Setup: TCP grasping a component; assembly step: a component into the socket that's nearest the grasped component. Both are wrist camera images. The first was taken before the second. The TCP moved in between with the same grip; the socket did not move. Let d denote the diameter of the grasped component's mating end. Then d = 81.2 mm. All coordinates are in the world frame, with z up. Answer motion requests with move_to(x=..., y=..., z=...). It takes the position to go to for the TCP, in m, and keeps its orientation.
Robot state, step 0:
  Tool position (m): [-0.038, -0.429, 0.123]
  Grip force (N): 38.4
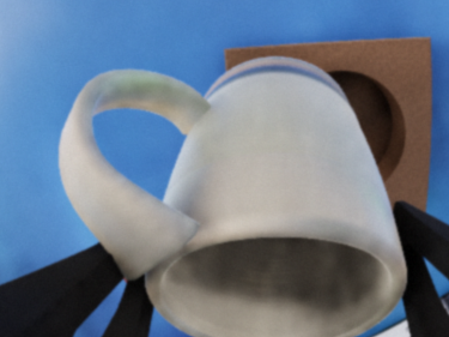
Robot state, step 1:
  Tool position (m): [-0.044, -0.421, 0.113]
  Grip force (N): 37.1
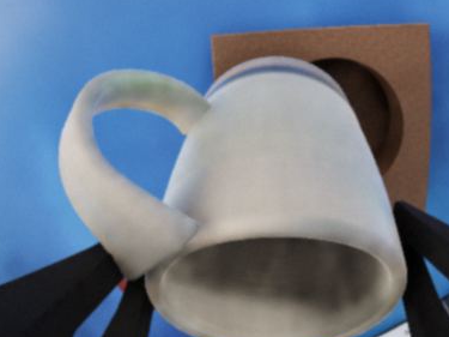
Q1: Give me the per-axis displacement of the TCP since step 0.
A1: [-0.006, 0.008, -0.010]

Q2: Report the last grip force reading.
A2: 37.1 N
